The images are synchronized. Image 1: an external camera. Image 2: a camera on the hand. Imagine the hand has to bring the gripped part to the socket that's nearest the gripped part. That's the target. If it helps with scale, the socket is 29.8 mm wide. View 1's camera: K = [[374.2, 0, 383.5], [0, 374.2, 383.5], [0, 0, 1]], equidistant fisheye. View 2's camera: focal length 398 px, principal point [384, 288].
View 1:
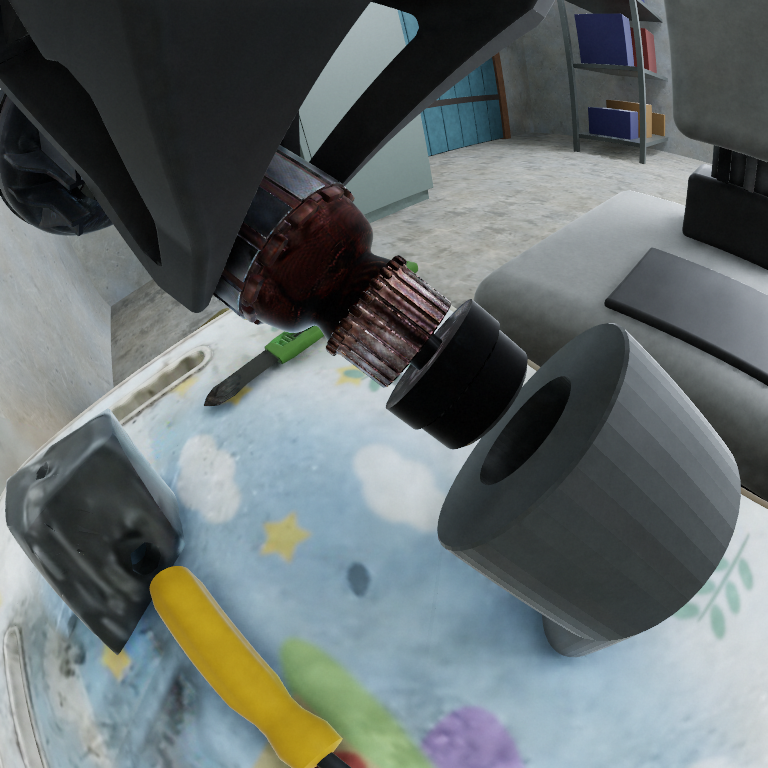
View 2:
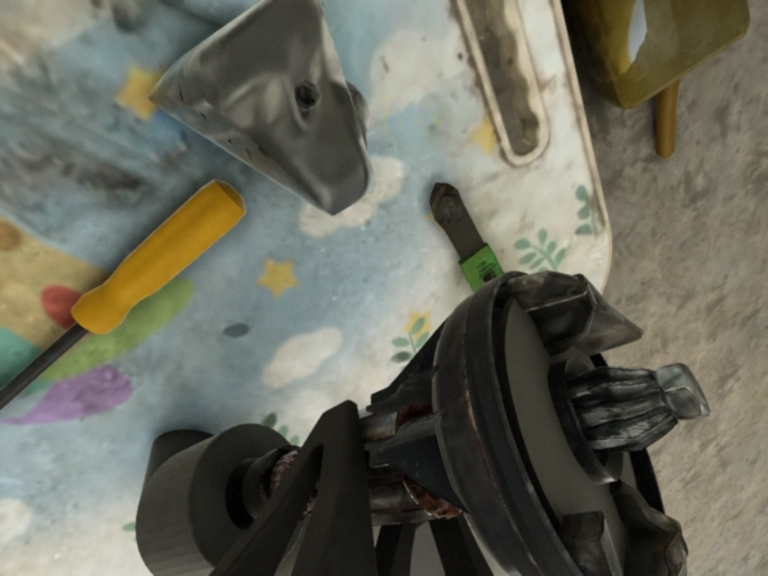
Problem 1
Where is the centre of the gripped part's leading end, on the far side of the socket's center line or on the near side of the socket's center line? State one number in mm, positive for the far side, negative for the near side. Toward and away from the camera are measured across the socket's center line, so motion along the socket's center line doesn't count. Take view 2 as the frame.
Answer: 0.0
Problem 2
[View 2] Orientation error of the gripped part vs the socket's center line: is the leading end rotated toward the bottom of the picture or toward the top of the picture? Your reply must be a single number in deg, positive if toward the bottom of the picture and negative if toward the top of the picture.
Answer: -3
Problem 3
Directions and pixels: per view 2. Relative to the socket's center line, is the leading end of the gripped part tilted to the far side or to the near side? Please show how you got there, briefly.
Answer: If it were straight, the gripped part would be seen about 38° from end-on
It's seen about 30° from end-on
Its back end leans 38 - 30 = 8° to the near side, so its leading end points to the far side
Answer: Far side
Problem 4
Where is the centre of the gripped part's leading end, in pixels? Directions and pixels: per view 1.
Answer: [488, 401]
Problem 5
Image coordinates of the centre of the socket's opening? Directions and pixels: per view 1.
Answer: [523, 429]
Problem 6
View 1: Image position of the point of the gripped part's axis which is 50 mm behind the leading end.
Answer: [302, 258]
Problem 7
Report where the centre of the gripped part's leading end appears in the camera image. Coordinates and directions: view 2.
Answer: [270, 487]
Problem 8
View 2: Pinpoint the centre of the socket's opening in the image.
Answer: [255, 493]
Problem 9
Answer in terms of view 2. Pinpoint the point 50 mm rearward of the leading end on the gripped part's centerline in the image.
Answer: [342, 470]
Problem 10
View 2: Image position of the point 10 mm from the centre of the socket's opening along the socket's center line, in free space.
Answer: [270, 488]
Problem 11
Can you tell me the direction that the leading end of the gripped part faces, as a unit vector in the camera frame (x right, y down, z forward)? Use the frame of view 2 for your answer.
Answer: [-0.69, 0.42, 0.60]
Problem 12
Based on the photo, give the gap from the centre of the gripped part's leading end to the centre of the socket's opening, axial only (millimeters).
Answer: 10.1 mm
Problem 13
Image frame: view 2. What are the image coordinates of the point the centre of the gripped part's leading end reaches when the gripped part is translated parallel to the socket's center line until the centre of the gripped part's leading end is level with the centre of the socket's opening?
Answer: [255, 492]
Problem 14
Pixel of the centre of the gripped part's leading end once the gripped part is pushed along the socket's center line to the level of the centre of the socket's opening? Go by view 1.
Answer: [523, 430]
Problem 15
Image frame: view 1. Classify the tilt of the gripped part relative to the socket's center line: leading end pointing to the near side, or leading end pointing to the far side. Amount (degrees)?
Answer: Far side, 9°
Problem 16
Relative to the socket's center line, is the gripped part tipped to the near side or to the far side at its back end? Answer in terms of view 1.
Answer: Near side
